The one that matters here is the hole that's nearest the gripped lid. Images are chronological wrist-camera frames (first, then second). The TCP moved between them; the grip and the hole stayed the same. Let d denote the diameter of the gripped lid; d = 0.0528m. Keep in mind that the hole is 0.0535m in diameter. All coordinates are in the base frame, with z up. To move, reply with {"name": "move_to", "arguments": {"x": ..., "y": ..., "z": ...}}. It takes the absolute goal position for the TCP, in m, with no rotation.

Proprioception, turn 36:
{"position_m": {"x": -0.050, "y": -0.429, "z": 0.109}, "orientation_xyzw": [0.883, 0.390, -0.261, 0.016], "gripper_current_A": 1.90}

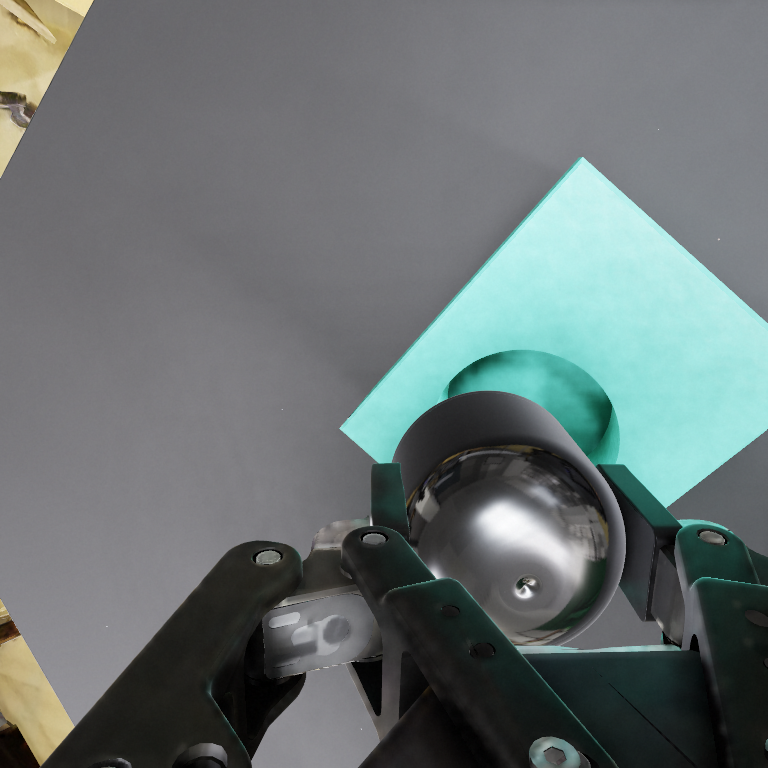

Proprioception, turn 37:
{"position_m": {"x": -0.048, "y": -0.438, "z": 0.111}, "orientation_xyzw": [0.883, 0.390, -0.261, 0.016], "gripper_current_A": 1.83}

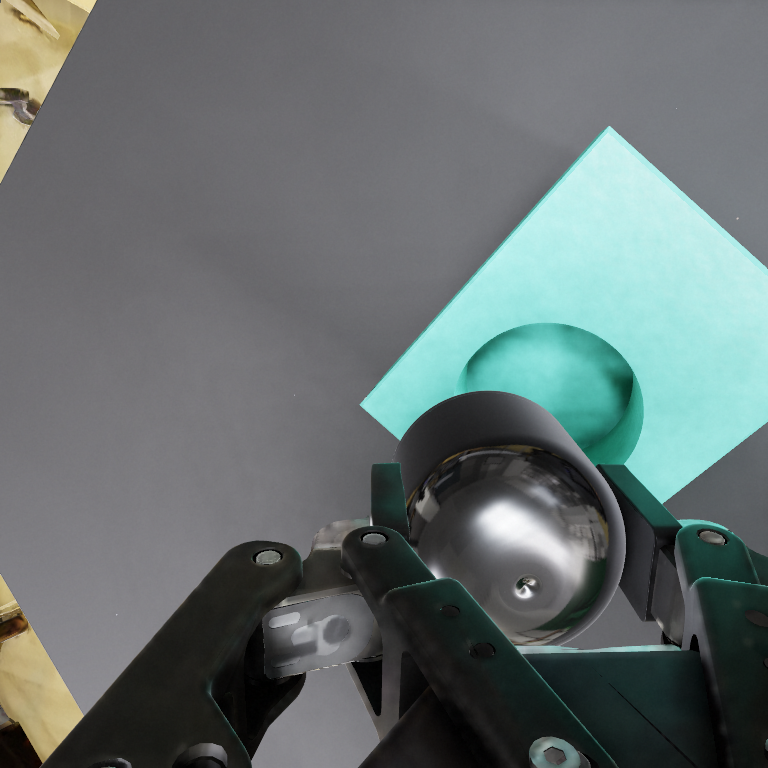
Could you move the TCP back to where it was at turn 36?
{"name": "move_to", "arguments": {"x": -0.050, "y": -0.429, "z": 0.109}}
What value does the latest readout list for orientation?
[0.883, 0.390, -0.261, 0.016]
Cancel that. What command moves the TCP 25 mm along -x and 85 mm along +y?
{"name": "move_to", "arguments": {"x": -0.073, "y": -0.353, "z": 0.111}}
